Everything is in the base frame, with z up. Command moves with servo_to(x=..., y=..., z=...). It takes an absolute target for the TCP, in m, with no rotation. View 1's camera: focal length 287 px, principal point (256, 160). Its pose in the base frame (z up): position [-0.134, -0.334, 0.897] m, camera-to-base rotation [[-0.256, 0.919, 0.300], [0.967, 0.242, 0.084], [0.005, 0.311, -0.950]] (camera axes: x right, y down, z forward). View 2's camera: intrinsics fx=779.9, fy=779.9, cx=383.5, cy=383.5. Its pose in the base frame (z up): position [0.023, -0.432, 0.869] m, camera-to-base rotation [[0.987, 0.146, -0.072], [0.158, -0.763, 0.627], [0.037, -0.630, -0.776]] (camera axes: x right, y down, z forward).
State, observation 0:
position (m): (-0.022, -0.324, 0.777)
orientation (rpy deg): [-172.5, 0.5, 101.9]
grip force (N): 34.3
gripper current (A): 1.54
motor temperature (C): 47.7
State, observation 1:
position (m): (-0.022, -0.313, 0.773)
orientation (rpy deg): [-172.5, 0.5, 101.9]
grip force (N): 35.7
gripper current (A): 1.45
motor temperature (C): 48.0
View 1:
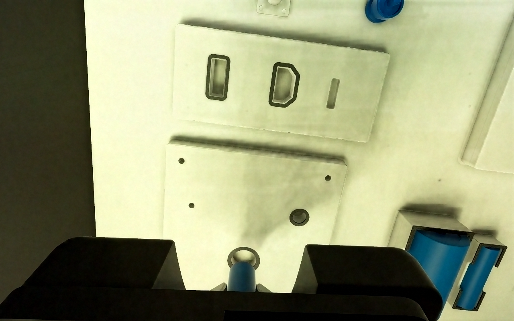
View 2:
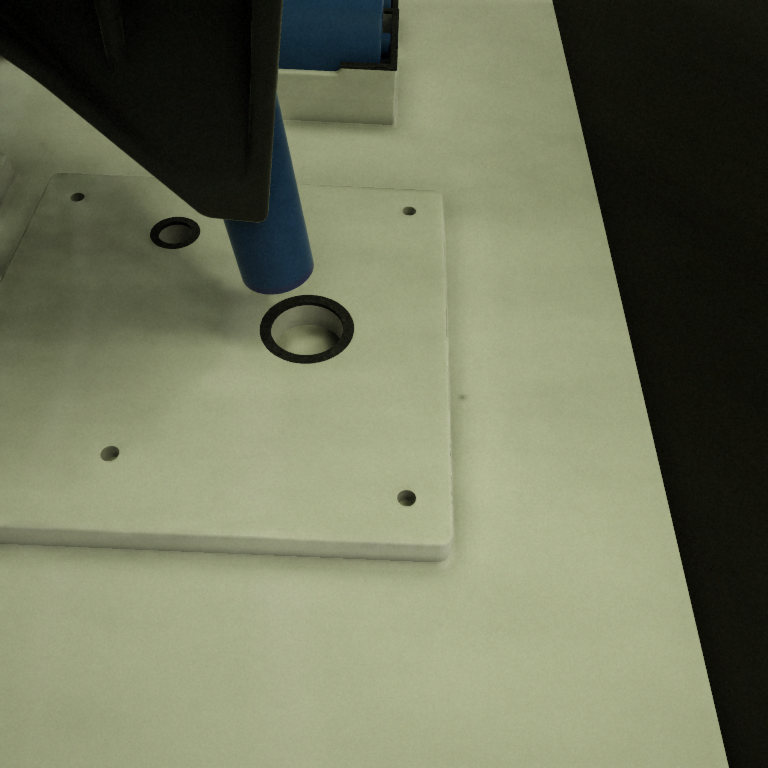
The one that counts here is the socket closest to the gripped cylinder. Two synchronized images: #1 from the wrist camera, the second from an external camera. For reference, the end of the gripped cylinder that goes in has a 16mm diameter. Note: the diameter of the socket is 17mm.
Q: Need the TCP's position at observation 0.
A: (-0.022, -0.324, 0.777)
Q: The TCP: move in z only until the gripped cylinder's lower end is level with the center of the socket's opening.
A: servo_to(x=-0.022, y=-0.313, z=0.754)
